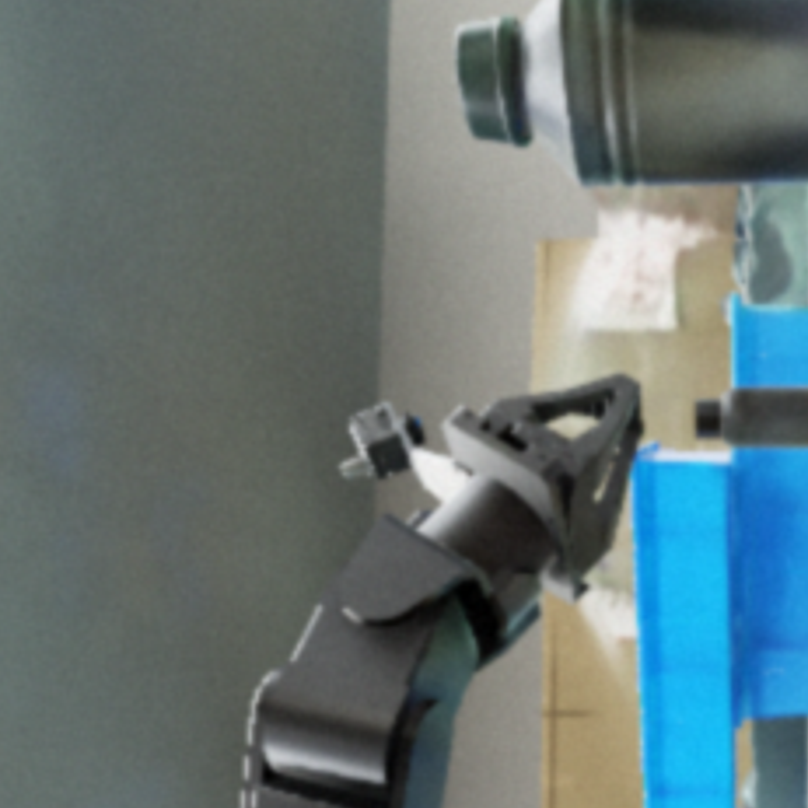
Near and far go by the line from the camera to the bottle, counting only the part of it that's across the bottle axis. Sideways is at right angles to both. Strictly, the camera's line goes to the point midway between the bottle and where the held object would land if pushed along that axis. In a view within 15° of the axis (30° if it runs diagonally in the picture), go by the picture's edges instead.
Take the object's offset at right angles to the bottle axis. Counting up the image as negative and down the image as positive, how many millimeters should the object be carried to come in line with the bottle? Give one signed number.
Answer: +6 mm
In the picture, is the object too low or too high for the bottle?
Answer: It's too high in the picture.
